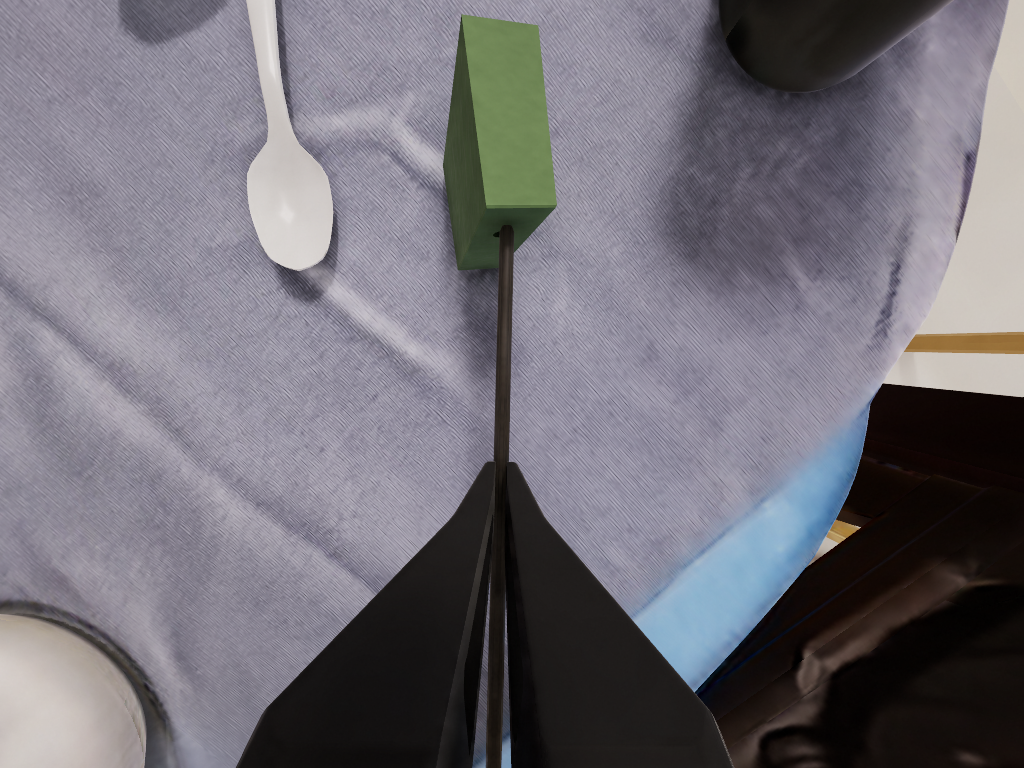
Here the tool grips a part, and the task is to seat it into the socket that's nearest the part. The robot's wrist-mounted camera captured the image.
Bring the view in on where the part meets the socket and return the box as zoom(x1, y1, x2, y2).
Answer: zoom(450, 170, 580, 300)
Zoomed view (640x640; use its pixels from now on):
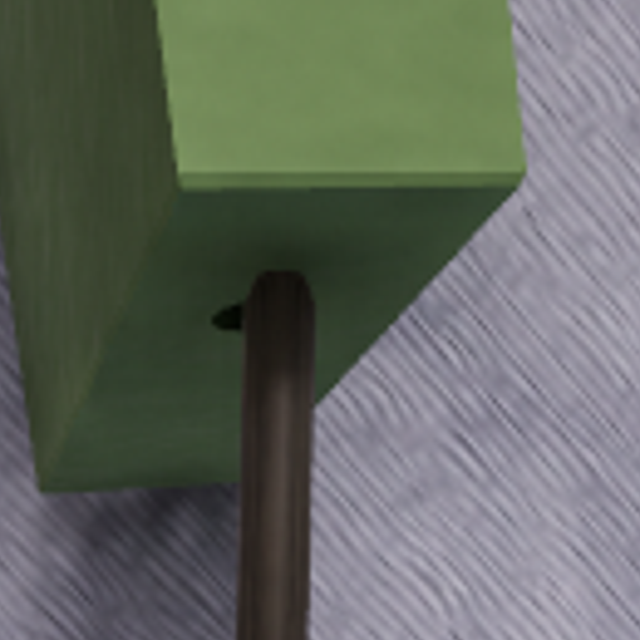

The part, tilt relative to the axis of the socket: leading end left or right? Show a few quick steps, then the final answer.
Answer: Leading end at (281, 279)
20 mm back along its center line: (272, 616)
If it were straight, that would be at (322, 612)
The difference has a component of 49.5 px left
At about 15.97 px/mm, that's 49.5 / 15.97 = 3.1 mm
Its back end leans asin(3.1 / 20) = 9° that way, so its leading end points right
=> Right

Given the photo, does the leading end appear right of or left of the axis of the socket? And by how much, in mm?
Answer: 1.9 mm right

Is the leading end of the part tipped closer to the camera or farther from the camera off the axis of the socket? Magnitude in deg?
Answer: 1 deg closer

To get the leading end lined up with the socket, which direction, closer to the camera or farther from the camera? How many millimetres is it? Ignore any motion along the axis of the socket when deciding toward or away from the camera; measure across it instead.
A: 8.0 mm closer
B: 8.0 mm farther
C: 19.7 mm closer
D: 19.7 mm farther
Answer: B

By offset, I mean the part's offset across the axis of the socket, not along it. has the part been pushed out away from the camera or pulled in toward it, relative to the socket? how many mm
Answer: pulled in toward the camera, 8.0 mm
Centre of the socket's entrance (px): (256, 316)
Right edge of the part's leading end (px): (317, 280)
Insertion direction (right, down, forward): [-0.13, -0.98, -0.12]
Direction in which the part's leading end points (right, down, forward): [0.03, -0.99, -0.14]

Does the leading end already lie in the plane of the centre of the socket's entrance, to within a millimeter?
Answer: Yes
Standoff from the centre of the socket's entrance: 0.6 mm
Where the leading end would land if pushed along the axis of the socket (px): (279, 268)
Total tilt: 9 deg
